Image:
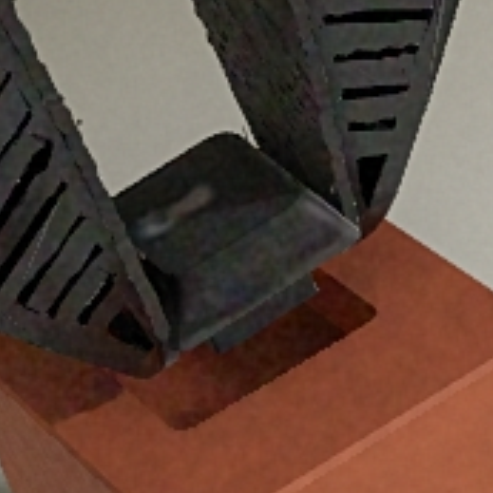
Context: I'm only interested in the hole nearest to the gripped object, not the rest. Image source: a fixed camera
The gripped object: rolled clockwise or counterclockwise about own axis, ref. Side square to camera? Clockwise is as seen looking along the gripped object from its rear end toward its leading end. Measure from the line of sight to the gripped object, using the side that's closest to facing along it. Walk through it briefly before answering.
Across its leading end, its midline runs from (189, 329) to (289, 264)
Square to the camera, that would run from (184, 320) to (295, 273)
So it's rolled about 16° counterclockwise
=> counterclockwise
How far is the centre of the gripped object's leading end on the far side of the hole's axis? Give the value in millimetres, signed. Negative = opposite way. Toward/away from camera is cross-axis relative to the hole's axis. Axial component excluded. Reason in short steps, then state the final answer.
Leading end at (239, 296), hole at (219, 322)
Gap along the axis ≈ 1.4 mm
Pushed straight in, it lands at (244, 310)
Its miss has a component of 4.5 px away from the camera
Scale that way ≈ 7.01 px/mm
Offset = 4.5 / 7.01 = 0.6 mm
=> 0.6
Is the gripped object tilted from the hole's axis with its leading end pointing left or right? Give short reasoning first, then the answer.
Leading end at (239, 296)
10 mm back along its center line: (200, 203)
If it were straight, that would be at (209, 197)
The difference has a component of 10.5 px left
At about 12.6 px/mm, that's 10.5 / 12.6 = 0.8 mm
Its rear end leans asin(0.8 / 10) = 5° that way, so its leading end points right
=> right
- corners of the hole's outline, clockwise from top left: (59, 331), (254, 220), (384, 313), (179, 435)
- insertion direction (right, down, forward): [0.19, 0.71, 0.68]
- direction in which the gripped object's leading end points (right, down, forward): [0.26, 0.65, 0.71]
